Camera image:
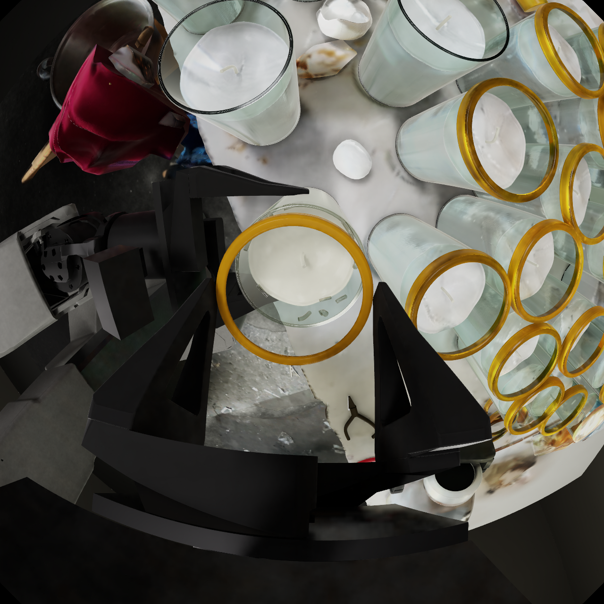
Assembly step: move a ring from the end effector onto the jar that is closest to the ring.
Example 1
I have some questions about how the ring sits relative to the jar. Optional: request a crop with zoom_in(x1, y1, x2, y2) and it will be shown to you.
zoom_in(190, 140, 420, 370)
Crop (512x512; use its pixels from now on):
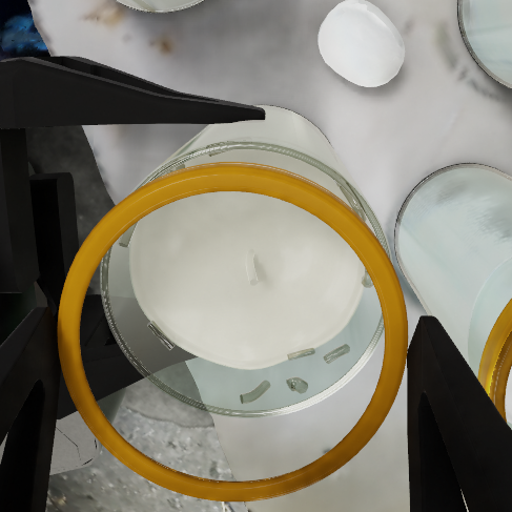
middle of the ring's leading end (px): (232, 336)
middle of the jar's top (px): (245, 290)
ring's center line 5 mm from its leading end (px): (231, 343)
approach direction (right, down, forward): [0.05, -0.44, 0.90]
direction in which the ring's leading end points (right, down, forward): [0.02, -0.33, 0.94]
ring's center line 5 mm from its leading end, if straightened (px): (230, 346)
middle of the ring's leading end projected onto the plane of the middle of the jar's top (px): (235, 315)
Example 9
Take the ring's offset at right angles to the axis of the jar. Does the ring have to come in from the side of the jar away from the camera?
Yes
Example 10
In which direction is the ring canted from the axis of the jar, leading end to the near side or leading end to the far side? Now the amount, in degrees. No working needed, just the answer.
7° to the far side
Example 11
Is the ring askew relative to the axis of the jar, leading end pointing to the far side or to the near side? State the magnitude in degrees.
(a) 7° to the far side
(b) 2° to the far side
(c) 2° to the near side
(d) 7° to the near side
a
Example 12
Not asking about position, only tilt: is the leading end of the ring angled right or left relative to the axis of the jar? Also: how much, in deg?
0°
